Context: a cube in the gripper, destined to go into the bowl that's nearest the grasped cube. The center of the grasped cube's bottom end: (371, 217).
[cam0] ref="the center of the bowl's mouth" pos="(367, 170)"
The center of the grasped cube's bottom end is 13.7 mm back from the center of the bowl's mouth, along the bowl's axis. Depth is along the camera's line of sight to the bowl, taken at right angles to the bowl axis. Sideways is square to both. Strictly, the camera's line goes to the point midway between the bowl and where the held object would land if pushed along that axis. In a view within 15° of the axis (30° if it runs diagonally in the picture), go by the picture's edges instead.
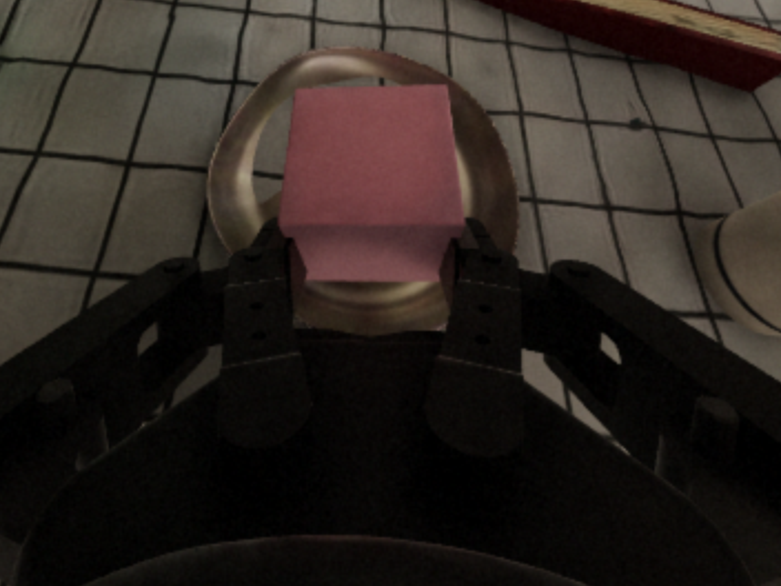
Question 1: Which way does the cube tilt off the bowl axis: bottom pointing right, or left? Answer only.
Right
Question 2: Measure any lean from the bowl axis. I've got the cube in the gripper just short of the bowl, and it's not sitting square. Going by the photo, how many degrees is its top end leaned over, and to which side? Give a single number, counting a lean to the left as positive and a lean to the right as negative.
13.9°
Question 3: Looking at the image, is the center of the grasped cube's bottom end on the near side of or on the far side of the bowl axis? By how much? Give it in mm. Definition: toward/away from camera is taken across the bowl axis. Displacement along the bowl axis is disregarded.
23 mm to the near side
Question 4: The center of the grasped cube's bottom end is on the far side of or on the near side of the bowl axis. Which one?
Near side
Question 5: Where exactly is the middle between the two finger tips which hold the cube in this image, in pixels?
(371, 234)
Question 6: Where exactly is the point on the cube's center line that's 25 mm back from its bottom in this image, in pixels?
(371, 186)
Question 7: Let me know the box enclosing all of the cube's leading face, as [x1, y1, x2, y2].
[302, 162, 443, 282]
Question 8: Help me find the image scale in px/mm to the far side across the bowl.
2.0
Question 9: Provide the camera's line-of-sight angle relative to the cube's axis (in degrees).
24.8
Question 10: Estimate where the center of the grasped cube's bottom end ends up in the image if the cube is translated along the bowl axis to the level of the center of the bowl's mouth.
(365, 226)
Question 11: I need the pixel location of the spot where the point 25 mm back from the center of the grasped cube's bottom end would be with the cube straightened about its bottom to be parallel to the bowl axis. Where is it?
(385, 195)
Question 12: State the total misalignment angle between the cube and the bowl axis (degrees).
14.0
